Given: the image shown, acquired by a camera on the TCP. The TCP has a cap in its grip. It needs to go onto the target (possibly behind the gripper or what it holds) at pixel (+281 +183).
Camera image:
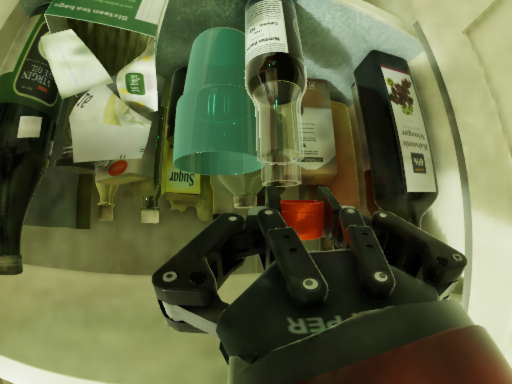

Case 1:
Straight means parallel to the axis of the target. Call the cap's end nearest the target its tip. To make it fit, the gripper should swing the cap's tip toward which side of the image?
Left
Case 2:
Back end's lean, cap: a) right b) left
b
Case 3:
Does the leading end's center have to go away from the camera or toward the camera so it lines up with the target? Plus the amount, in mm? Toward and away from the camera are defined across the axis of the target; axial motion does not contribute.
Can't tell exactly from this view: somewhere between 10 mm toward and 6 mm away. A closer look or another angle would help.
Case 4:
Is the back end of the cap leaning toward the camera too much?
No
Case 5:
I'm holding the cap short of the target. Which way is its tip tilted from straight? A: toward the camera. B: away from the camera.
A
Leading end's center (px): (299, 201)
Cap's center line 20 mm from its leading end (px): (299, 231)
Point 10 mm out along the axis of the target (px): (282, 199)
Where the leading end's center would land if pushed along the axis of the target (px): (298, 183)
